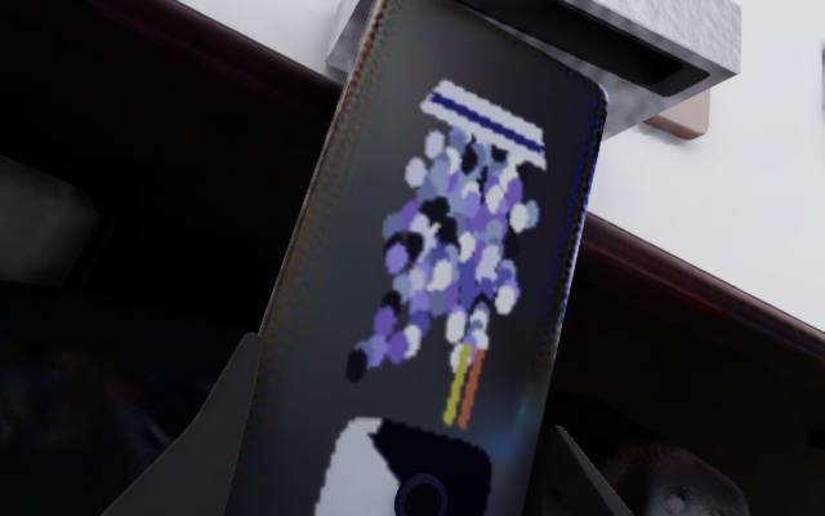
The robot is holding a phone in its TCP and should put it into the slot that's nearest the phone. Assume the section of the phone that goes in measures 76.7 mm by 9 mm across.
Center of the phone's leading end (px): (502, 38)
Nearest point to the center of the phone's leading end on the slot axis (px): (562, 46)
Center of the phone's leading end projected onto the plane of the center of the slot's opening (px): (505, 20)
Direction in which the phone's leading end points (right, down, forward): [0.27, -0.93, 0.25]
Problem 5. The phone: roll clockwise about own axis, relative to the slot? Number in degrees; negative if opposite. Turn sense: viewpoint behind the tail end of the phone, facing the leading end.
0
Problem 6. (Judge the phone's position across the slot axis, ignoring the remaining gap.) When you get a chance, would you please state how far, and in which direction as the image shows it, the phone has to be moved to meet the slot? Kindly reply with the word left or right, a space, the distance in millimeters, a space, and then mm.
right 17 mm
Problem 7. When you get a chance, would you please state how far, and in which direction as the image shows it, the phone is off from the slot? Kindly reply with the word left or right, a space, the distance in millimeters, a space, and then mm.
left 17 mm
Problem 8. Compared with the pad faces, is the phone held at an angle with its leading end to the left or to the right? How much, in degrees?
0 degrees
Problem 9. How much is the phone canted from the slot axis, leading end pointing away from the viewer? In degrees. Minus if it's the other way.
+1
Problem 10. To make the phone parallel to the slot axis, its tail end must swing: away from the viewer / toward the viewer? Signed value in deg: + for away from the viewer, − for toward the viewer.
+1
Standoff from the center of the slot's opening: 6 mm
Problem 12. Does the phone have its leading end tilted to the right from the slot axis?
Yes
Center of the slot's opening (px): (564, 27)
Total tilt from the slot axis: 7 degrees
